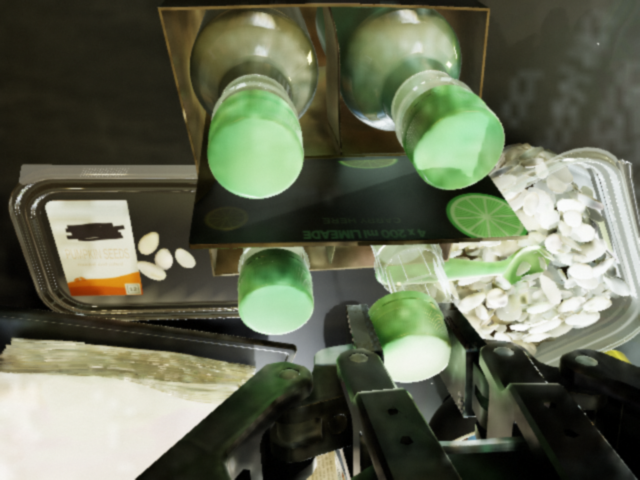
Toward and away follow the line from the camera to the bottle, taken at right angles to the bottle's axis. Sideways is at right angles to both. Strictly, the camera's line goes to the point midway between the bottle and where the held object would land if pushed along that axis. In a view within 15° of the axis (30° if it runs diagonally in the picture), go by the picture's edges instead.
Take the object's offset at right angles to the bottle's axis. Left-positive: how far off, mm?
9 mm

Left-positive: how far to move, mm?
-9 mm

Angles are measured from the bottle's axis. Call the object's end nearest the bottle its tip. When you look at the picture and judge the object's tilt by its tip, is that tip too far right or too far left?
The tip is too far right.

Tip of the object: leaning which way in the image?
Right

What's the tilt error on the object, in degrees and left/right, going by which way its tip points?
4.0° right
